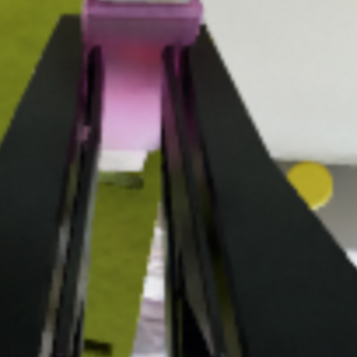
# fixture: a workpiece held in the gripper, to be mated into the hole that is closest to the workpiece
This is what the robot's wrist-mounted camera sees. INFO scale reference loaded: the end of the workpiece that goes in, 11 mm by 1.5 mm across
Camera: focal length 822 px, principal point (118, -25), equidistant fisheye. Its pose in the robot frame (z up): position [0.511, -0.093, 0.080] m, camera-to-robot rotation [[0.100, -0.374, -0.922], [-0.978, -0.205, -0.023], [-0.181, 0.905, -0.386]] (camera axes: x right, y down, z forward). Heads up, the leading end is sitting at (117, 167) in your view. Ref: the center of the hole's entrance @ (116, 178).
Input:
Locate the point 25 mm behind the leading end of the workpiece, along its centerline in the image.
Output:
(122, 140)
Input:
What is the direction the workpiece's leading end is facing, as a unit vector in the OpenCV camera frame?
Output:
[-0.04, 0.44, 0.90]
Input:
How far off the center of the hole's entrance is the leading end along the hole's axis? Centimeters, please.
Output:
Hard to tell when looking along the axis: probably 0 to 0.9 cm. A side view would settle it.
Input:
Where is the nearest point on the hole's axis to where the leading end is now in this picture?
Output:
(117, 175)
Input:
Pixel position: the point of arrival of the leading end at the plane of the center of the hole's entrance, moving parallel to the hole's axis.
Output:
(116, 170)
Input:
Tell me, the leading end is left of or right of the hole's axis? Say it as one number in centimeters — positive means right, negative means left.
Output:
0.0
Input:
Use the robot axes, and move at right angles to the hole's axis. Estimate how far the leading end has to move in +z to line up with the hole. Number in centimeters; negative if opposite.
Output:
0.2
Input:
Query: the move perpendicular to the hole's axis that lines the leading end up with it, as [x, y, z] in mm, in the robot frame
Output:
[0.0, -0.2, 2.0]
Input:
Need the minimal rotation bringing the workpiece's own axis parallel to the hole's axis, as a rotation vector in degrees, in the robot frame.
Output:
[0, -3, -1]
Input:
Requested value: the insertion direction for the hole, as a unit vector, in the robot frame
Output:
[-1.00, -0.05, 0.00]
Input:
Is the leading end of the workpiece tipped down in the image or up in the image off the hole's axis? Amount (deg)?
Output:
3 degrees down
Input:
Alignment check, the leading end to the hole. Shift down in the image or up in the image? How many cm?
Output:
0.2 cm down
